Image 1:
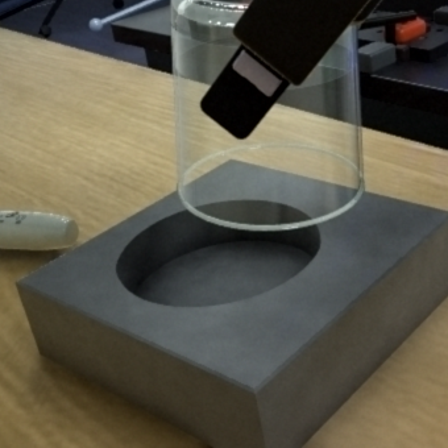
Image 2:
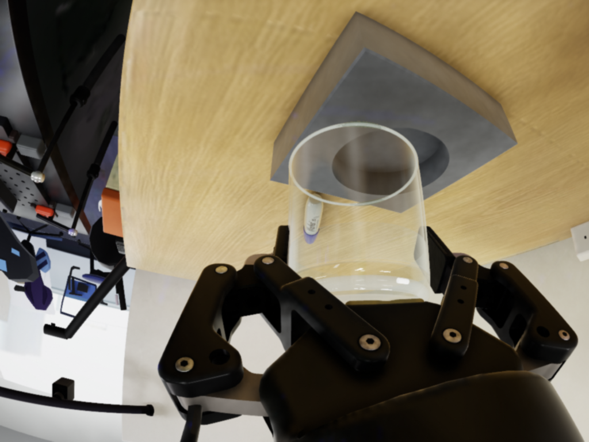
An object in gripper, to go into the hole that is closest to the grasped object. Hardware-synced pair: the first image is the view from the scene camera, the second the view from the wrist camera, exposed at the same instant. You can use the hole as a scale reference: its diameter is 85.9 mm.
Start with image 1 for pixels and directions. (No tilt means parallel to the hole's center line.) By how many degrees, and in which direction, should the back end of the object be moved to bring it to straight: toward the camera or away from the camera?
2°, away from the camera
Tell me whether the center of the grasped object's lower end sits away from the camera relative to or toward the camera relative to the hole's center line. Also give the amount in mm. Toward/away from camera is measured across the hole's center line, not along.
Away, 22.0 mm
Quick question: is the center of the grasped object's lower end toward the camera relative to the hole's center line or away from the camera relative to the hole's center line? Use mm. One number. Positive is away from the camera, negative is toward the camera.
22.0
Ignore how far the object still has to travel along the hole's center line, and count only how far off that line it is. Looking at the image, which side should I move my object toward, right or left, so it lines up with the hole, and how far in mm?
Left, 26.7 mm
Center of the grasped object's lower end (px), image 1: (271,186)
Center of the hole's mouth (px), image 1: (219,248)
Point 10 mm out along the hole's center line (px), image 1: (215,227)
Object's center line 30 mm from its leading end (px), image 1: (269,123)
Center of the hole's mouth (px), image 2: (392,167)
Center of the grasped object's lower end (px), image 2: (354,168)
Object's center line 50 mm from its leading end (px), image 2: (358,241)
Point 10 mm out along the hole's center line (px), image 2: (393,179)
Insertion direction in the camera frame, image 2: [0.05, -0.92, 0.38]
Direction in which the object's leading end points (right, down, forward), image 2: [0.06, -0.88, 0.47]
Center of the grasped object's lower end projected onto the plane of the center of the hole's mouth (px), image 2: (353,151)
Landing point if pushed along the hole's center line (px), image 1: (275,213)
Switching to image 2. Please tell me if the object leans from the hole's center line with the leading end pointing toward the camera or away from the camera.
Away
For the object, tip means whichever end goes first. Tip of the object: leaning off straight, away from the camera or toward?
Away
